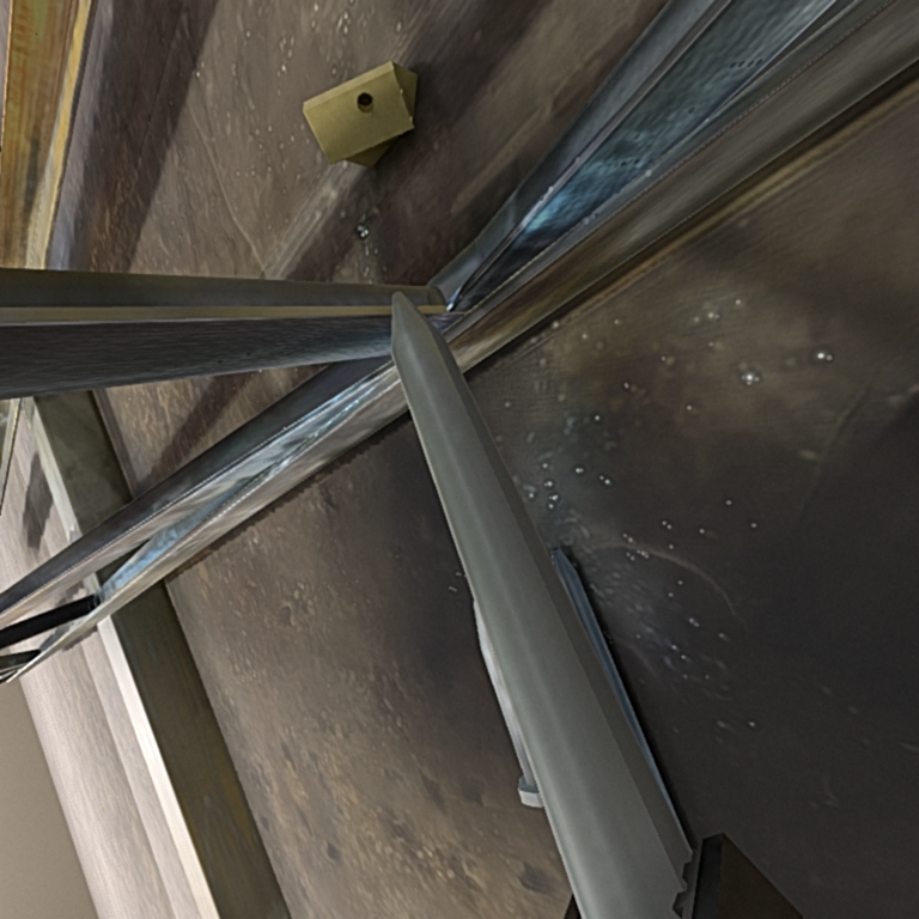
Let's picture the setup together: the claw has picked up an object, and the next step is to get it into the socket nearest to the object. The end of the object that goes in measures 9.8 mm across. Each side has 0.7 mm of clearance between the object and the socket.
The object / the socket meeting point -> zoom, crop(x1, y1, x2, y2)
crop(170, 50, 550, 430)
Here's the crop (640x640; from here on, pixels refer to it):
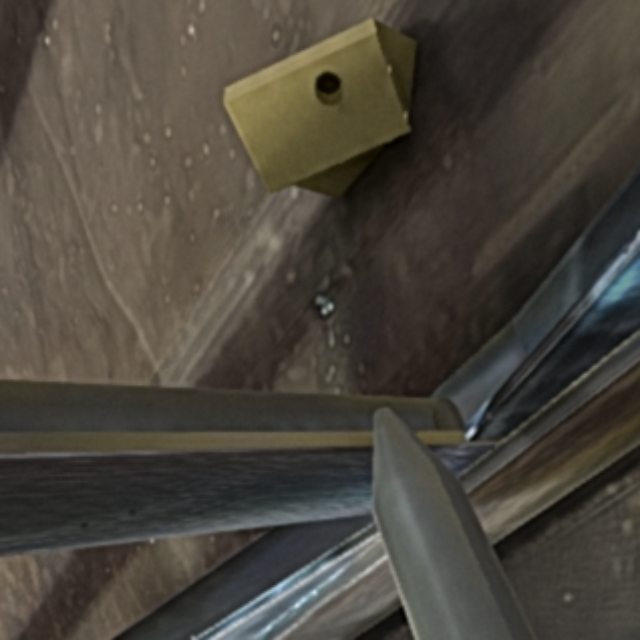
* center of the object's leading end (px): (383, 414)
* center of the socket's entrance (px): (329, 89)
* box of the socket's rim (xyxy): [314, 71, 343, 106]
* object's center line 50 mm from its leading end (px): (439, 554)
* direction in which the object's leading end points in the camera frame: [-0.29, -0.72, 0.64]
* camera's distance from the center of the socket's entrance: 39.4 cm
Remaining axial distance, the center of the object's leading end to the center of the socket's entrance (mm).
Unclear from nearly end-on: probably 207 to 248 mm. A look from the side would help.
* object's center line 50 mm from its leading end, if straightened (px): (408, 570)
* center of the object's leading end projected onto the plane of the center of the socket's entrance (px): (330, 89)
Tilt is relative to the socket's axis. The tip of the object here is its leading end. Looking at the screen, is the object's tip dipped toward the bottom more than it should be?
Yes
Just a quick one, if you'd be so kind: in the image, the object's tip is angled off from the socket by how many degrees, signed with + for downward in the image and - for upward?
+3.1°
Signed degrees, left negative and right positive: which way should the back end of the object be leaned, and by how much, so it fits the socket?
-6.8°
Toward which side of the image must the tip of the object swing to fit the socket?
Right
